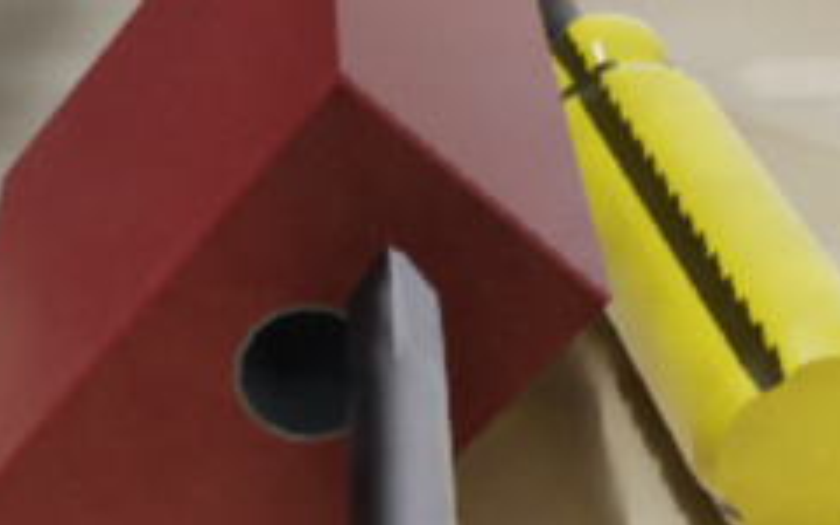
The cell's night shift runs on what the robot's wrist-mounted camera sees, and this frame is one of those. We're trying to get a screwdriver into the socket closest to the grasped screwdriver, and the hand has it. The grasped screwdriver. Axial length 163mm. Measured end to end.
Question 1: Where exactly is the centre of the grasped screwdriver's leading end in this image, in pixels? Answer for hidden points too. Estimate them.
(390, 252)

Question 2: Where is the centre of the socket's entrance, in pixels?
(309, 374)

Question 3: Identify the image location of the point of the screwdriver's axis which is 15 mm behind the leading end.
(396, 414)

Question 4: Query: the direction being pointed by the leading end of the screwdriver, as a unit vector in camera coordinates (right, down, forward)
[-0.01, -0.68, 0.74]

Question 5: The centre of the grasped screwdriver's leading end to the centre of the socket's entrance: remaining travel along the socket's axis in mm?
10.5 mm

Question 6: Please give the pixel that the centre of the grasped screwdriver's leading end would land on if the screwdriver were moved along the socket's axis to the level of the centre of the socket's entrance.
(383, 169)

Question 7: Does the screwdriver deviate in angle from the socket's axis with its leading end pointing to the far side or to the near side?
near side

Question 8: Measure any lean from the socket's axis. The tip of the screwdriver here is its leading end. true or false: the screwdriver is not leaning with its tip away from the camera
true

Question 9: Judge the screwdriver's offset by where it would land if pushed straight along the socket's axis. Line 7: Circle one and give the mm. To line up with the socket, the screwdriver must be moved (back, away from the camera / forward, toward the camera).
Back, away from the camera, 11.9 mm

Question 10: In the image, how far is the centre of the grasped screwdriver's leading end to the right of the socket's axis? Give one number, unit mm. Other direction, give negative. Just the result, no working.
4.7
